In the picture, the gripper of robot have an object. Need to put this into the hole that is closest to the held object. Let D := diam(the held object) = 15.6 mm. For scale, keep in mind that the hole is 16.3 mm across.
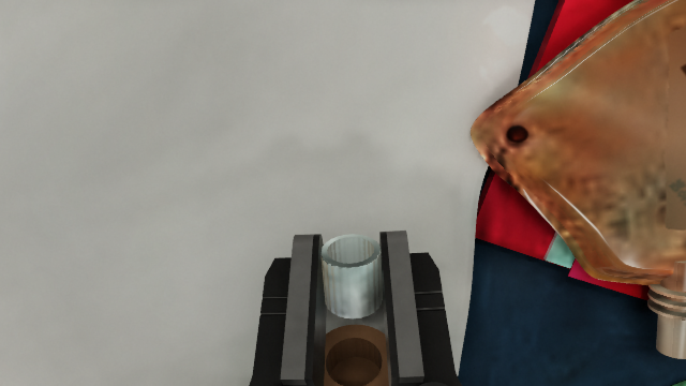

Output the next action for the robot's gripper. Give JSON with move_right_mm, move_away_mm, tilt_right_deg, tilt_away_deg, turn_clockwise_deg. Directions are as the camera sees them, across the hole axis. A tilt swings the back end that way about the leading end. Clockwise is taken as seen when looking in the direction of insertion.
{"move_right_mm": -1.8, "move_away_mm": -4.3, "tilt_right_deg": -2, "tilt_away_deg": -9, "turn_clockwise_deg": 0}
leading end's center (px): (353, 300)
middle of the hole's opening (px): (353, 361)
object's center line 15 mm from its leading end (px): (350, 254)
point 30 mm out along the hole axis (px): (345, 290)
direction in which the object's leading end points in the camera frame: [0.06, 0.89, 0.45]
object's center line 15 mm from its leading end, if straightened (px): (349, 261)
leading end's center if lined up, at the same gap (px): (348, 314)
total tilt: 10 degrees
